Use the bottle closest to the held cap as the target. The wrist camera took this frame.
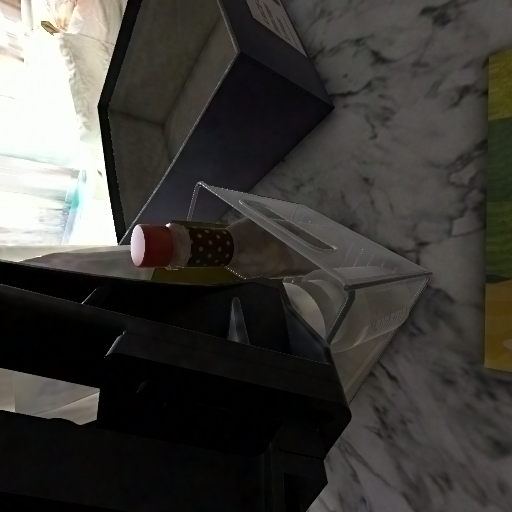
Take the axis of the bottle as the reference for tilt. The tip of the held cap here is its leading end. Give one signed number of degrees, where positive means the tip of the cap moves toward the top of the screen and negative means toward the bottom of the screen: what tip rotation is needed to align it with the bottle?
-3.6

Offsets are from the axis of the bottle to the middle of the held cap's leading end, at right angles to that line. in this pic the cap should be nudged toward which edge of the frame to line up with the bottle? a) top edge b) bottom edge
a

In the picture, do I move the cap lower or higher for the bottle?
Move it higher in the picture.

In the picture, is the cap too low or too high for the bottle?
It's too low in the picture.
